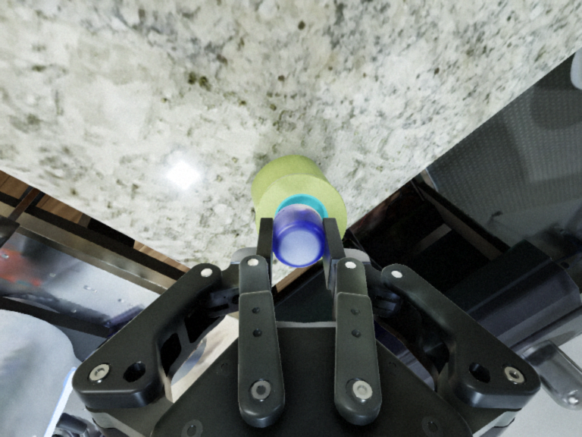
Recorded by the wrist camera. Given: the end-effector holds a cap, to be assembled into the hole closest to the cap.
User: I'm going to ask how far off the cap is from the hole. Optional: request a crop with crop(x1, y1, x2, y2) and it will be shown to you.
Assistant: crop(240, 170, 350, 280)
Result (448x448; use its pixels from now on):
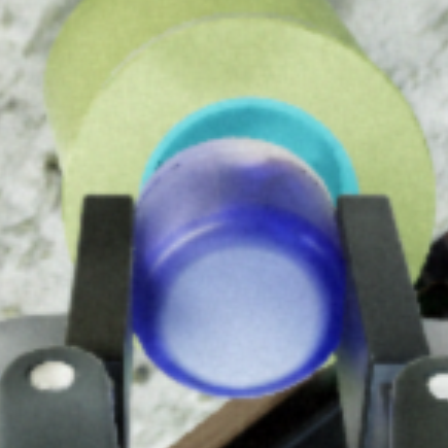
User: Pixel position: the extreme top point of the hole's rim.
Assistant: x=249, y=106
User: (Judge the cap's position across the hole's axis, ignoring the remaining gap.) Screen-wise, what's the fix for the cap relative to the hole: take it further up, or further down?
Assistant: Take it further down on the screen.
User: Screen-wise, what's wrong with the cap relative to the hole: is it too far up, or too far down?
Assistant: It's too far up on the screen.
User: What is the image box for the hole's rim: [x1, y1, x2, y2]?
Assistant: [147, 106, 351, 304]
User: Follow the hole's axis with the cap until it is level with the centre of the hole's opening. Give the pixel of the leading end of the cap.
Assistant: x=228, y=190
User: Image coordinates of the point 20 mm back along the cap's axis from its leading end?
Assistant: x=240, y=301
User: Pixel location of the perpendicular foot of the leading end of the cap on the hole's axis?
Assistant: x=256, y=251
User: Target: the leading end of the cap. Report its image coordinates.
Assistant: x=233, y=231
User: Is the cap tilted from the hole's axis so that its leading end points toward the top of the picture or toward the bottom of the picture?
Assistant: up
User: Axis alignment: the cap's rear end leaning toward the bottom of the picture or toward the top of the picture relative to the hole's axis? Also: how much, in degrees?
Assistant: down, 14 degrees
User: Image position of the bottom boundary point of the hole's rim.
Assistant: x=248, y=304
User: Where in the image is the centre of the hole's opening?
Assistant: x=249, y=207
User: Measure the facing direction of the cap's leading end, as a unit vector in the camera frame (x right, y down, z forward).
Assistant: [-0.03, -0.44, 0.90]
